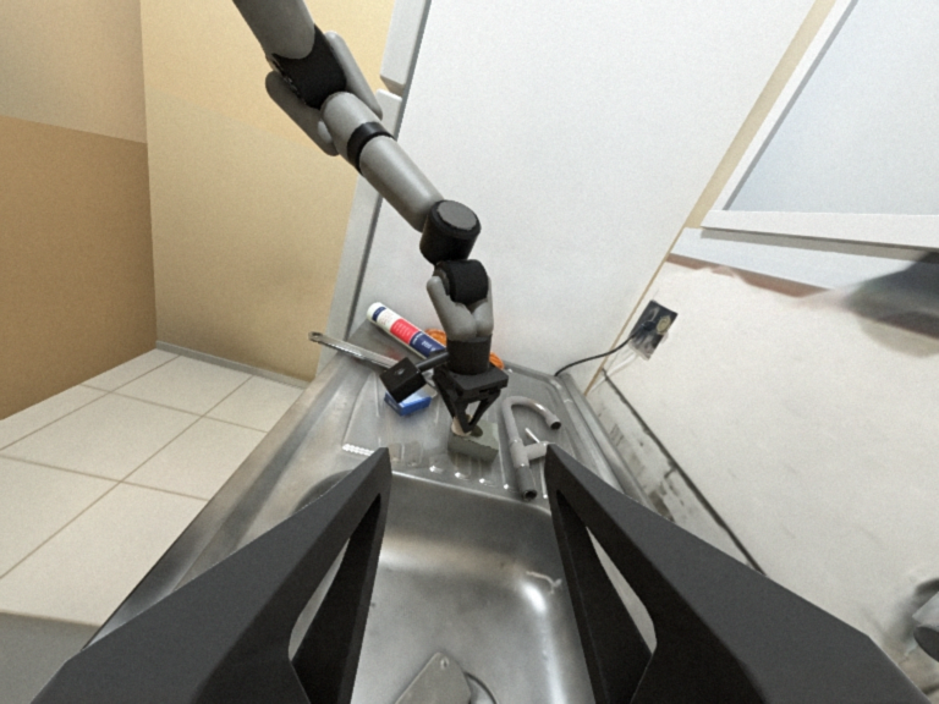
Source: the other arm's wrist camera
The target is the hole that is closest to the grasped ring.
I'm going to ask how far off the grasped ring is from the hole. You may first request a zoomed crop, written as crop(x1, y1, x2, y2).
crop(400, 370, 530, 500)
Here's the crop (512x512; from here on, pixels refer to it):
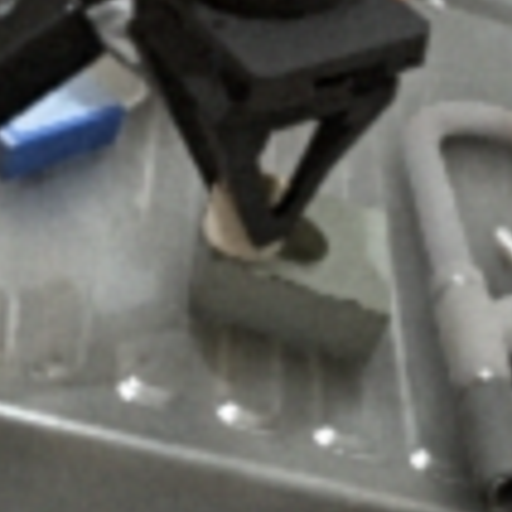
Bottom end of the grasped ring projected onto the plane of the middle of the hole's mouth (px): [241, 237]
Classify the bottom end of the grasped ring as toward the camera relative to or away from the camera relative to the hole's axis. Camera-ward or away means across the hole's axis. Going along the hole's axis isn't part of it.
Toward
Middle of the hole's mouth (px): [289, 235]
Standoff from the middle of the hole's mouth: 1.4 mm
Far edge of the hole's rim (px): [298, 212]
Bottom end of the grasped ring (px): [242, 234]
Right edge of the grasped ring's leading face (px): [280, 248]
